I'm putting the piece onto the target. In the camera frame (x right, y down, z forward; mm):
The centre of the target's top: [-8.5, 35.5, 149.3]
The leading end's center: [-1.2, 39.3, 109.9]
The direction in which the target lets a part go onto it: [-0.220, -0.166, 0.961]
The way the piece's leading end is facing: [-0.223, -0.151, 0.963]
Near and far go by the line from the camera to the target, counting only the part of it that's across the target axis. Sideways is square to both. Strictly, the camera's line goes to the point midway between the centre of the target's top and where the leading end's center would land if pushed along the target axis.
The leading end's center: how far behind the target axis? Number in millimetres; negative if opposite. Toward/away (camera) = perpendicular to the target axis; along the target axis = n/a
-3
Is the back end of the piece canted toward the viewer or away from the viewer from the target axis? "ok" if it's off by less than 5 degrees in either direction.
ok
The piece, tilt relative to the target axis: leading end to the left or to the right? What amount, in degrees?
0 degrees
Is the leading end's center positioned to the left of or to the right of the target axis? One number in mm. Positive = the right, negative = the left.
0
